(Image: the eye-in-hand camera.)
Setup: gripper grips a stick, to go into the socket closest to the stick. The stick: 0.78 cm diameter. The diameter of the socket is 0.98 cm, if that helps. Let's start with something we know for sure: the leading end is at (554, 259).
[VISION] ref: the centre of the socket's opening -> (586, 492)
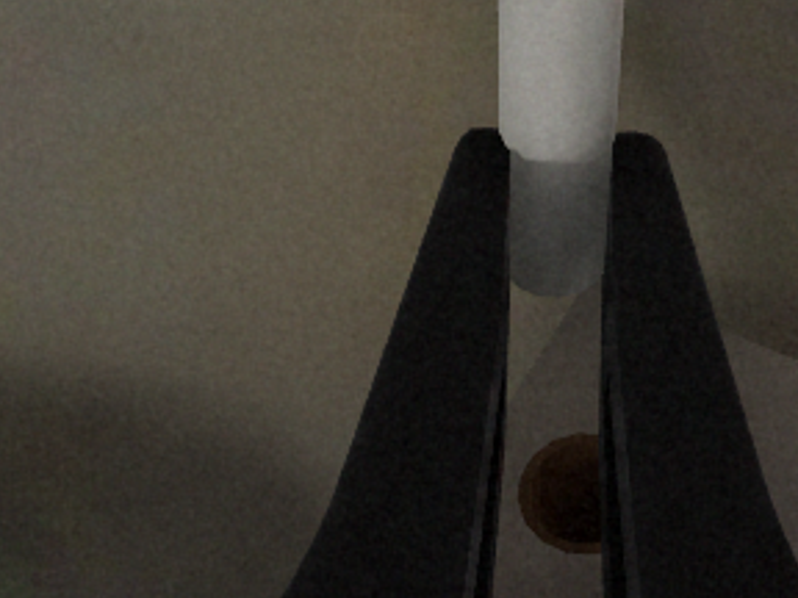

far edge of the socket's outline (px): (587, 442)
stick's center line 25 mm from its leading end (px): (561, 15)
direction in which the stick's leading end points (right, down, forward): [-0.08, 0.72, 0.69]
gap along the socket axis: 32 mm
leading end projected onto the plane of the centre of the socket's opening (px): (551, 491)
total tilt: 1°
